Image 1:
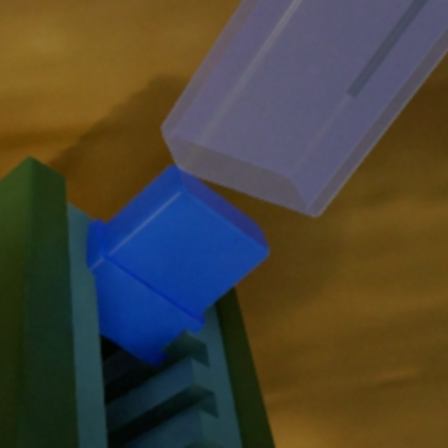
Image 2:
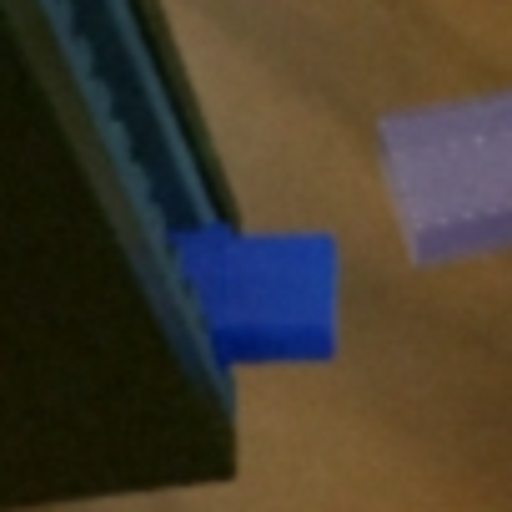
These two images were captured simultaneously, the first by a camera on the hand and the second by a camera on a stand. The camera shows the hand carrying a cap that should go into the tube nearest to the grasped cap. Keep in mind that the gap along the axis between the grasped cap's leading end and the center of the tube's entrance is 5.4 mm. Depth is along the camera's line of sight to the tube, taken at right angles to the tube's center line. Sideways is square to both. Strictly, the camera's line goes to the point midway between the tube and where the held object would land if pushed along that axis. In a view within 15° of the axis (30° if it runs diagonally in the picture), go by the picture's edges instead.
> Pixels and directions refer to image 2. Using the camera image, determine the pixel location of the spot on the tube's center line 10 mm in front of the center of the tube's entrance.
(251, 220)

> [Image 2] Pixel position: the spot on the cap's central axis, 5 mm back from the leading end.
(261, 298)

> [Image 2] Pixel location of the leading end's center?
(335, 296)

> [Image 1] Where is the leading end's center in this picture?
(223, 207)

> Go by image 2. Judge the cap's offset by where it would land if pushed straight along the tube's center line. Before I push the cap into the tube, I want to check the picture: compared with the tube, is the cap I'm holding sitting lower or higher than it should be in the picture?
lower

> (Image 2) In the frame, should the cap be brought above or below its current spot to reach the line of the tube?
Above

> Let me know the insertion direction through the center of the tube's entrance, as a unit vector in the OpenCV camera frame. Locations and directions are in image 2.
[0.94, -0.20, 0.26]

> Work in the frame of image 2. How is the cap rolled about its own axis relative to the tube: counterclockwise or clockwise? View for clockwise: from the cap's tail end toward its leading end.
Counterclockwise

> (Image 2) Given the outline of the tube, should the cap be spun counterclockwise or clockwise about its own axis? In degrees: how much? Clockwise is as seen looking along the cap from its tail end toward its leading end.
8° clockwise

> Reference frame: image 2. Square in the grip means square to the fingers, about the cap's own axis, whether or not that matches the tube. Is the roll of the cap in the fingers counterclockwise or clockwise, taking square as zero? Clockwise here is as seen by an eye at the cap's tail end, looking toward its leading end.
Counterclockwise

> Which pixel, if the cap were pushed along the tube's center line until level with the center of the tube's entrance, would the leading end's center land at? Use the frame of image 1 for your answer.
(265, 148)

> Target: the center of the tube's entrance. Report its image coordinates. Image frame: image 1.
(239, 172)

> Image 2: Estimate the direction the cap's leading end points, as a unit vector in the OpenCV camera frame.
[0.99, -0.02, 0.10]

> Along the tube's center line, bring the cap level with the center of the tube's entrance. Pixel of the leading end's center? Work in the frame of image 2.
(411, 281)

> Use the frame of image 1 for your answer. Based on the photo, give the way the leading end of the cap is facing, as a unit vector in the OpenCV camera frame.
[0.65, -0.67, -0.35]

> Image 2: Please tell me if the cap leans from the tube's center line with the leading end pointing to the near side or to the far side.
Near side

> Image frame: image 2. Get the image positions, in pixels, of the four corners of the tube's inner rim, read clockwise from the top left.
(378, 122), (413, 229), (413, 262), (379, 156)

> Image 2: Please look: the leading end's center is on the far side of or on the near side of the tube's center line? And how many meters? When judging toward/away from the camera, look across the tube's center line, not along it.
0.0014 m to the far side

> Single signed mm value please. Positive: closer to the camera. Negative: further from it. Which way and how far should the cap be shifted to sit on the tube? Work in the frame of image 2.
1.4

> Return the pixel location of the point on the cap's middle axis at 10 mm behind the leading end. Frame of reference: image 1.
(125, 294)

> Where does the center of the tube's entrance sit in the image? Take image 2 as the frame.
(396, 192)

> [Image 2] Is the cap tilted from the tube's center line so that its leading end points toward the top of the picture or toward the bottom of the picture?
Down

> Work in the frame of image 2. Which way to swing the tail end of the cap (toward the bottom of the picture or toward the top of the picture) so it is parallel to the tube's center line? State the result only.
Down

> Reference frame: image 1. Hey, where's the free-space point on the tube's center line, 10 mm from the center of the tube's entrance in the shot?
(157, 287)
